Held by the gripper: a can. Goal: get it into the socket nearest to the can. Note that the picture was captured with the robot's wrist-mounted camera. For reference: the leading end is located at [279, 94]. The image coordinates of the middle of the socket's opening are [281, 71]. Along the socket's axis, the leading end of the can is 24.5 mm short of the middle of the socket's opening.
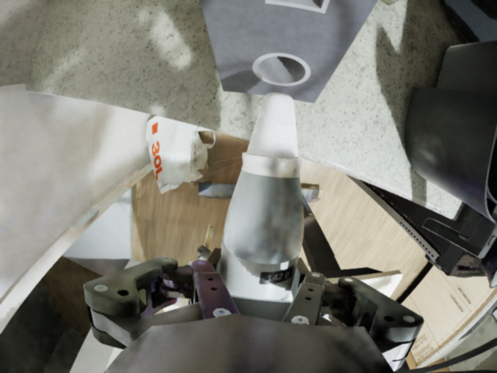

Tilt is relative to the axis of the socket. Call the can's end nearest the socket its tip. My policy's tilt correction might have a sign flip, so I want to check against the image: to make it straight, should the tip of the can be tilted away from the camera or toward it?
The tip should be tilted away from the camera.
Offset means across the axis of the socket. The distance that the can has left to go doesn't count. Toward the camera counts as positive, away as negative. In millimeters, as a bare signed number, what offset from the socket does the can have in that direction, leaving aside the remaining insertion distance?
8.9
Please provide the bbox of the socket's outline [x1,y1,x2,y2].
[257, 56, 305, 83]
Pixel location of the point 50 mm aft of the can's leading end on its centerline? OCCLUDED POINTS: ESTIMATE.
[270, 175]
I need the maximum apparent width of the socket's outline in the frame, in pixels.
48 px
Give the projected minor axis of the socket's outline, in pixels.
27 px
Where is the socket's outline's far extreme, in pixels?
[280, 83]
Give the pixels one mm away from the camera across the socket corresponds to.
0.8
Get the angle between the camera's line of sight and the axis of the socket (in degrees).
54.8°
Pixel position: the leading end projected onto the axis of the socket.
[278, 101]
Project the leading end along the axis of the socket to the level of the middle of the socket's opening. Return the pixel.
[282, 63]
